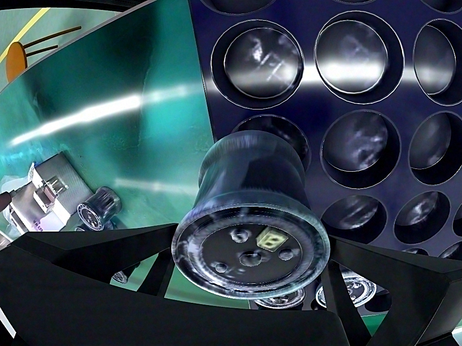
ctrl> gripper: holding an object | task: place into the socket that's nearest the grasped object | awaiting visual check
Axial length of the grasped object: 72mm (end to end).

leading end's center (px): (251, 177)
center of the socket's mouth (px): (267, 155)
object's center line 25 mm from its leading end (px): (251, 199)
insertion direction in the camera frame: [0.27, -0.46, 0.85]
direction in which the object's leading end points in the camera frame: [0.08, -0.52, 0.85]
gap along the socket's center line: 49.9 mm
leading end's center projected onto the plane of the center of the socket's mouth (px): (262, 150)

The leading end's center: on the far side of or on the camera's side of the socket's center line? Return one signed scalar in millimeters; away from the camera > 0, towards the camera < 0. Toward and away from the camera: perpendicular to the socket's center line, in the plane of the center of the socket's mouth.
-2.6

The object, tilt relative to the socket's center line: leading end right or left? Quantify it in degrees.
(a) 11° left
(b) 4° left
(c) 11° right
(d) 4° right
a

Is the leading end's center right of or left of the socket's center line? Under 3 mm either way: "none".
left

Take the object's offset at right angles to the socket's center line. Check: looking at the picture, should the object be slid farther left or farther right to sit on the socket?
Farther right

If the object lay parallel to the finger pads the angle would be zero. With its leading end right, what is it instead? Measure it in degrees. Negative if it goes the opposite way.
-1
